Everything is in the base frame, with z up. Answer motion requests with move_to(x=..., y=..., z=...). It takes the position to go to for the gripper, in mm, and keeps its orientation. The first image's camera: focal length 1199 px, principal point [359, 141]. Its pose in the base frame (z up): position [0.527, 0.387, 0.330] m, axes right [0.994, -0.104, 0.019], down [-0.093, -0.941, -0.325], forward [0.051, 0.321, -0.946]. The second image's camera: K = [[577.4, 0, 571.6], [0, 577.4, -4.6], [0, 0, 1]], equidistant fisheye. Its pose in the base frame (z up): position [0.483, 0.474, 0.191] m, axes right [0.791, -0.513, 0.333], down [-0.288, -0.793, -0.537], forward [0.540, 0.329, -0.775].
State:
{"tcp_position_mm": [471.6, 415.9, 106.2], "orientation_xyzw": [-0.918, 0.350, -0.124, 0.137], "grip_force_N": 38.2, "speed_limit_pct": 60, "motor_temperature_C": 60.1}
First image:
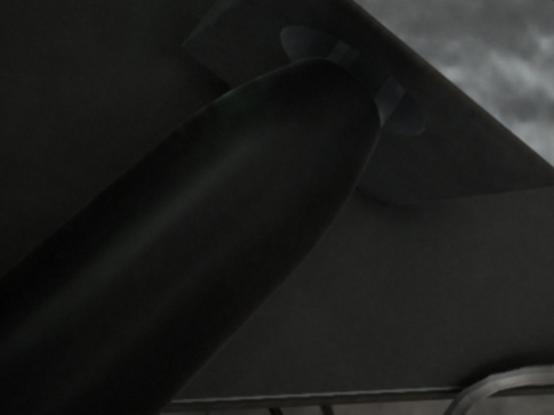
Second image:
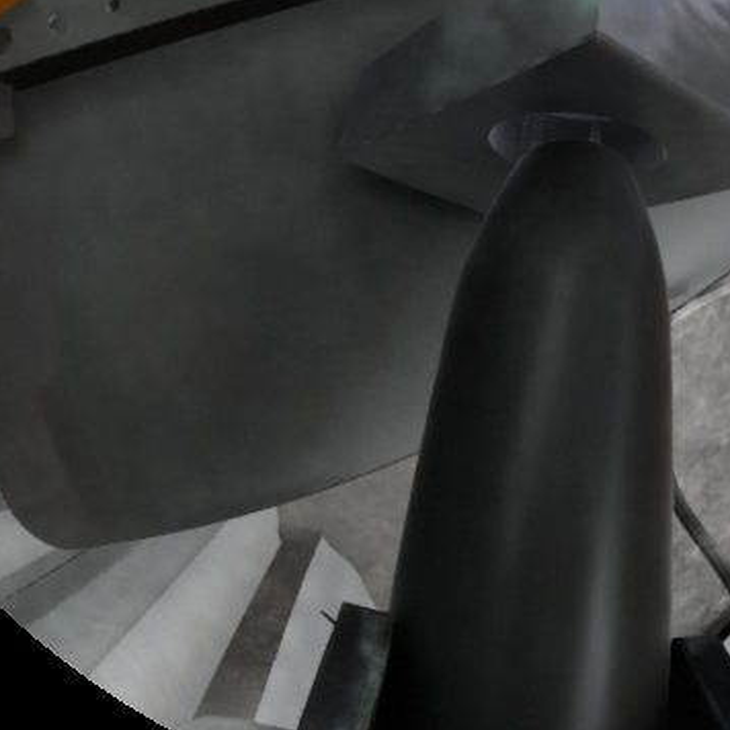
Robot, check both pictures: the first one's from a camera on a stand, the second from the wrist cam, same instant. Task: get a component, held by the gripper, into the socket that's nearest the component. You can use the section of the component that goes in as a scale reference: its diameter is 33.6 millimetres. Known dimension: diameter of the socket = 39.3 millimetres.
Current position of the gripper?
[471.6, 415.9, 106.2]

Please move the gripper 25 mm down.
move_to(x=471.6, y=415.9, z=81.2)

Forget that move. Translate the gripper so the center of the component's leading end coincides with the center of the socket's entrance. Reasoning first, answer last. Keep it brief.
Now at [471.6, 415.9, 106.2]
Move by [3.2, 4.0, 0.4]
x: 471.6 + 3.2 = 474.8
y: 415.9 + 4.0 = 419.9
z: 106.2 + 0.4 = 106.6
Answer: move_to(x=474.8, y=419.9, z=106.6)
